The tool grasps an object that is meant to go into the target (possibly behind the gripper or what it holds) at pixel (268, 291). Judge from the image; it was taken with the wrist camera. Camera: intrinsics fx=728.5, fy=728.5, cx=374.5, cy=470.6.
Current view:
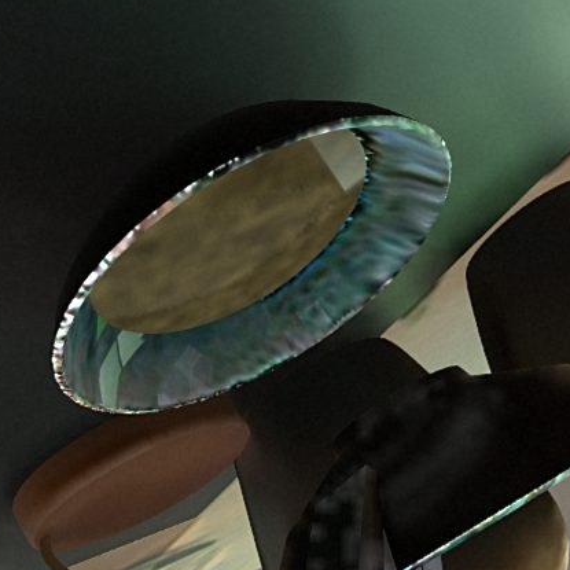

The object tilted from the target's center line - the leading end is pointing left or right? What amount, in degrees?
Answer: right, 0.9 degrees
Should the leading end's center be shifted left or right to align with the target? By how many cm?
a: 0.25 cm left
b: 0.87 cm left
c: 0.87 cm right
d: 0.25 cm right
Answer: b
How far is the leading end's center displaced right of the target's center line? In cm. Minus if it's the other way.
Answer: 0.87
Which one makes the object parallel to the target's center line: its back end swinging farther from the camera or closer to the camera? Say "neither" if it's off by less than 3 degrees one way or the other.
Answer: neither
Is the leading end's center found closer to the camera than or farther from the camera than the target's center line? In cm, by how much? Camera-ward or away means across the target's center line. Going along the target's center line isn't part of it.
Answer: farther, 0.31 cm
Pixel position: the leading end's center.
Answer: [396, 408]
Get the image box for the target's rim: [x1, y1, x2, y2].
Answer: [66, 128, 441, 408]
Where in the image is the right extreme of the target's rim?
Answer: [443, 175]
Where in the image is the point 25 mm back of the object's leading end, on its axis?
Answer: [465, 519]
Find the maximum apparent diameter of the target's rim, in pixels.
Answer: 432 px
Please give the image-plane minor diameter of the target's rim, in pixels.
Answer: 184 px
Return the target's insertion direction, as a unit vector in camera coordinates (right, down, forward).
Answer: [-0.53, -0.84, 0.13]
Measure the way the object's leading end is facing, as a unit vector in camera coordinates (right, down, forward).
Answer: [-0.52, -0.85, 0.12]
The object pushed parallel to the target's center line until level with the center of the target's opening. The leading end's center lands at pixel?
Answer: [308, 272]
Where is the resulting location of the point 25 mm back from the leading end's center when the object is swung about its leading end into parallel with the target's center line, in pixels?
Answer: [467, 518]
